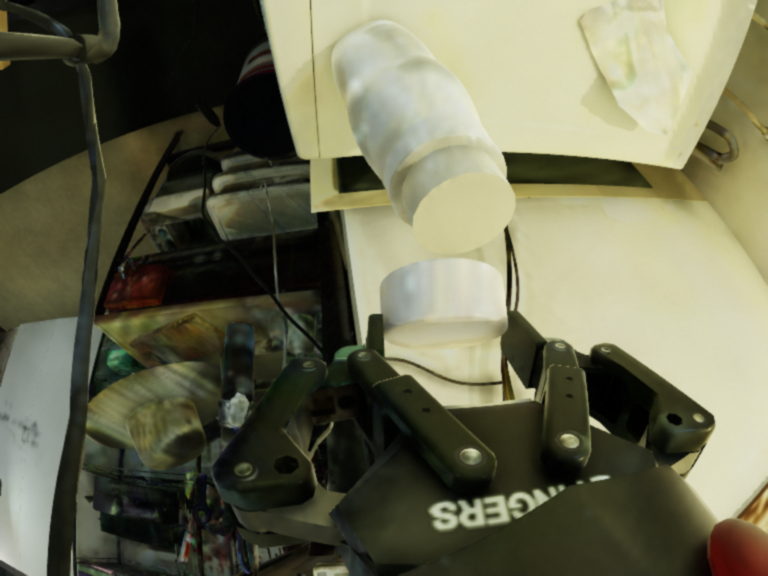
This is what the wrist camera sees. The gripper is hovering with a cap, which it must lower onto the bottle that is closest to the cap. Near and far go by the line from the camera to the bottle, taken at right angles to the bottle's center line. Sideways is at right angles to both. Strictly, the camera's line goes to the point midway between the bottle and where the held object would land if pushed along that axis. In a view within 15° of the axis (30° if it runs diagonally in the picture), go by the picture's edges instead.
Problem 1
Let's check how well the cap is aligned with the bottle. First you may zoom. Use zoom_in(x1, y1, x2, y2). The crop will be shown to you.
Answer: zoom_in(320, 110, 560, 350)
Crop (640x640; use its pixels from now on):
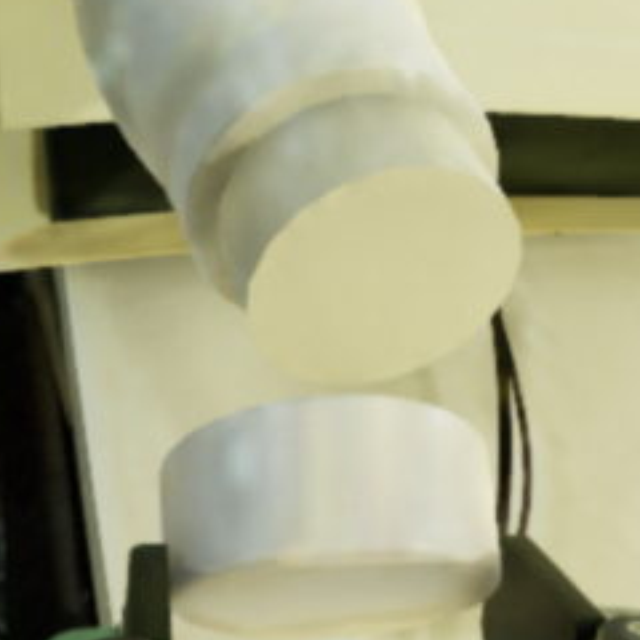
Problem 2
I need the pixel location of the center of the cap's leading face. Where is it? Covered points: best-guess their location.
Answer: (323, 466)
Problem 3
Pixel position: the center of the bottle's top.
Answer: (390, 285)
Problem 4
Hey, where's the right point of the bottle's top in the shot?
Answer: (523, 232)
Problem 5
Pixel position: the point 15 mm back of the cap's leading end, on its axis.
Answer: (329, 542)
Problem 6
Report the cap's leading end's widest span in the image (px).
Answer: 326
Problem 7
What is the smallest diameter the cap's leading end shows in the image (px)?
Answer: 130
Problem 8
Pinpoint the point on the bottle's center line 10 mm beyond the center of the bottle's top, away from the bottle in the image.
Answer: (408, 323)
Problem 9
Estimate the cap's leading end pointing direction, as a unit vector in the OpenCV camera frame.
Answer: [-0.01, -0.92, 0.39]
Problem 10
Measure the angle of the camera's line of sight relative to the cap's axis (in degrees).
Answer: 67
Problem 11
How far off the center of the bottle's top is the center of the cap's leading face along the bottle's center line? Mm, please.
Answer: 22.0 mm
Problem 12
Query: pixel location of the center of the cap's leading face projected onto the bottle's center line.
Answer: (431, 371)
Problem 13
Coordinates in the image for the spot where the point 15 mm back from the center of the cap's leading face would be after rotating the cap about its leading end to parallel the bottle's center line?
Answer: (346, 533)
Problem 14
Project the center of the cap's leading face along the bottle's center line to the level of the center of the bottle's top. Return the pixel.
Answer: (293, 380)
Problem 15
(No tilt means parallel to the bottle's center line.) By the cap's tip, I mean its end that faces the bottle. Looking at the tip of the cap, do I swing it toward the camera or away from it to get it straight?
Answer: Away
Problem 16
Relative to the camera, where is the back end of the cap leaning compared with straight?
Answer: Away from the camera
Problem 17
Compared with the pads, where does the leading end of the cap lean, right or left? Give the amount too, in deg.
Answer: 0 deg
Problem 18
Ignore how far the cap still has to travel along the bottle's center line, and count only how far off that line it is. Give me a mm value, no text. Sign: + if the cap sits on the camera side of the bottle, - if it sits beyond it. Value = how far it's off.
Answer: -15.2
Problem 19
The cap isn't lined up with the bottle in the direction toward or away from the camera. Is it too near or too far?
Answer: Too far
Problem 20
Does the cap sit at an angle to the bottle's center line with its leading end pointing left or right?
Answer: right
